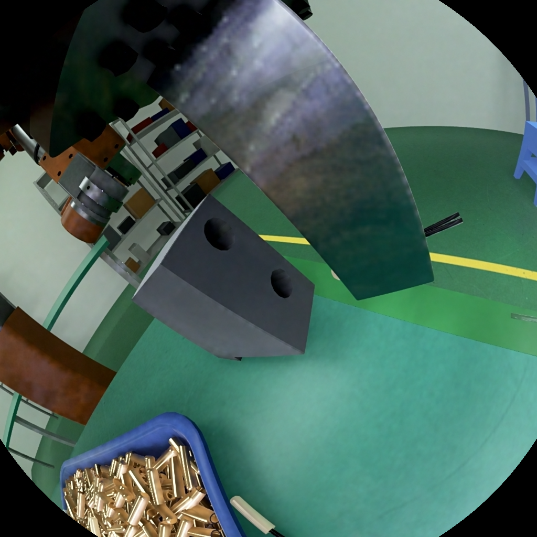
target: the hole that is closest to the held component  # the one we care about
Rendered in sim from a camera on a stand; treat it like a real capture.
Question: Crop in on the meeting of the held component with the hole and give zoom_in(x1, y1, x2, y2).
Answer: zoom_in(260, 230, 360, 330)
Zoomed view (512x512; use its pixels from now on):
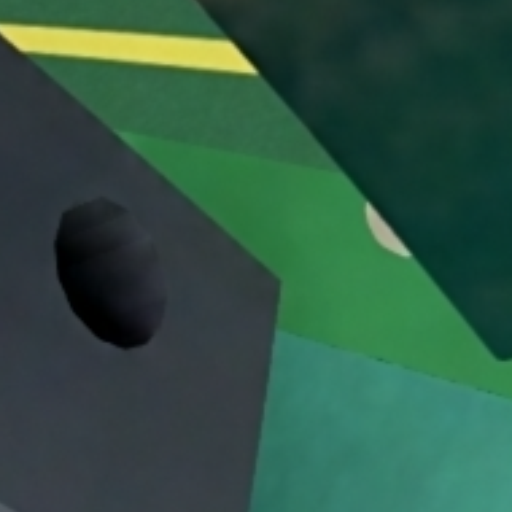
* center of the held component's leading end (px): [383, 221]
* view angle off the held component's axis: 61°
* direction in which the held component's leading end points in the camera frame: [-0.63, 0.35, 0.70]

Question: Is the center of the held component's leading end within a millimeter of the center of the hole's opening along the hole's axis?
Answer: no
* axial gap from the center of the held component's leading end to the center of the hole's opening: 20 mm
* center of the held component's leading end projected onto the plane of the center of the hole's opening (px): [152, 302]

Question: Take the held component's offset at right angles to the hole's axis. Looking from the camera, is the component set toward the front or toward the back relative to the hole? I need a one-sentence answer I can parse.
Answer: It is set toward the back.

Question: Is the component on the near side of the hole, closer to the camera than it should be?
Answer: No
